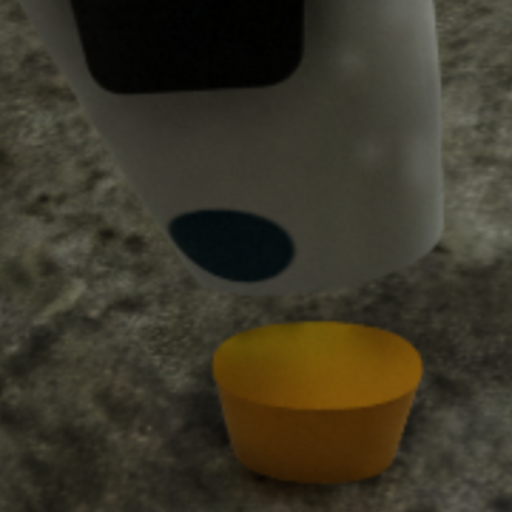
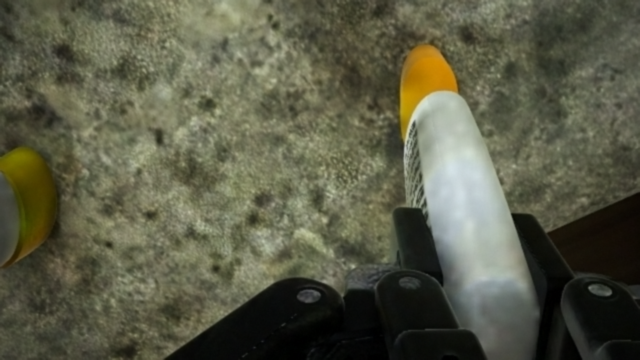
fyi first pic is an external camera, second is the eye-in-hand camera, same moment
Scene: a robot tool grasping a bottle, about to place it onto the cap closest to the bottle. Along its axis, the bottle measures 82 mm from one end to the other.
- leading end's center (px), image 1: (305, 240)
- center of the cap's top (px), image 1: (312, 363)
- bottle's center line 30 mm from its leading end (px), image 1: (255, 97)
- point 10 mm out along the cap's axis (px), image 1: (313, 334)
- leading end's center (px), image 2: (437, 148)
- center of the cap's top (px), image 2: (429, 112)
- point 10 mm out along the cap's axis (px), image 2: (431, 120)
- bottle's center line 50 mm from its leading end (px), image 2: (461, 254)
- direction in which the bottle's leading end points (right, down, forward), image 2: [0.03, -0.55, 0.84]
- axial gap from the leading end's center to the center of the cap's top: 36 mm
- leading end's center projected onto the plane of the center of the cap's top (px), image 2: (430, 116)
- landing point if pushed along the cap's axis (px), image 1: (304, 365)
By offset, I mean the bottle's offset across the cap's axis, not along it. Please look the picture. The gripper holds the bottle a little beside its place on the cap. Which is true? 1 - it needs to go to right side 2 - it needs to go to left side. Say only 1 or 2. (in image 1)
1
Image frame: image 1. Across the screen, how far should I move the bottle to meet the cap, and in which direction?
2 mm to the right
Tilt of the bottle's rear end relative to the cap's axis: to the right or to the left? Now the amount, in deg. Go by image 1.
left, 12°
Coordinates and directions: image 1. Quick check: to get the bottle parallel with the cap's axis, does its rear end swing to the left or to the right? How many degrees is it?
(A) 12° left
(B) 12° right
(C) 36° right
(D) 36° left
B
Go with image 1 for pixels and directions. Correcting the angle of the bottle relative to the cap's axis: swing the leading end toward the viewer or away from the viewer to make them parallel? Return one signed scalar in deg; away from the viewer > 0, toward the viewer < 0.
-4
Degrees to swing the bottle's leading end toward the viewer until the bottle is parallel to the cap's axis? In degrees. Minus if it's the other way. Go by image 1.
4
